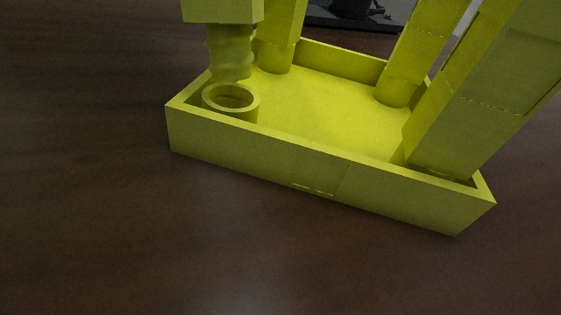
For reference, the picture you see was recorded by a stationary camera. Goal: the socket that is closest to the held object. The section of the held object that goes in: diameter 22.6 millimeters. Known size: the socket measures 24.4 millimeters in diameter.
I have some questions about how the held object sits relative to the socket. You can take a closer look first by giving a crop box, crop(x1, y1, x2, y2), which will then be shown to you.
crop(150, 0, 310, 160)
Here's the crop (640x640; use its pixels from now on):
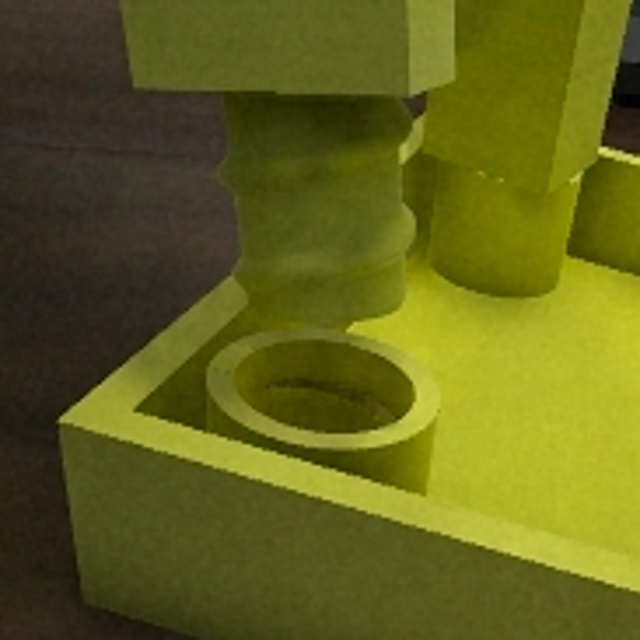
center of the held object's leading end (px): (327, 303)
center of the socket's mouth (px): (326, 384)
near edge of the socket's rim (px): (323, 433)
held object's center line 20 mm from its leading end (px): (313, 133)
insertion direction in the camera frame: [-0.18, 0.72, 0.67]
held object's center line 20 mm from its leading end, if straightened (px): (336, 143)
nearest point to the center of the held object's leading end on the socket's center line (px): (331, 302)
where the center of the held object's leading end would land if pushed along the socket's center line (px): (322, 385)
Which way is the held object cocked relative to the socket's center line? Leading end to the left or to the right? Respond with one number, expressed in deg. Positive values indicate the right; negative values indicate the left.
8
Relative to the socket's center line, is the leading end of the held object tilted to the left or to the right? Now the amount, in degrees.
8° right
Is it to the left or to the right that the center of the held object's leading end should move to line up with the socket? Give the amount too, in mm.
1 mm right
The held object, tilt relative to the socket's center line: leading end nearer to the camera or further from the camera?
nearer
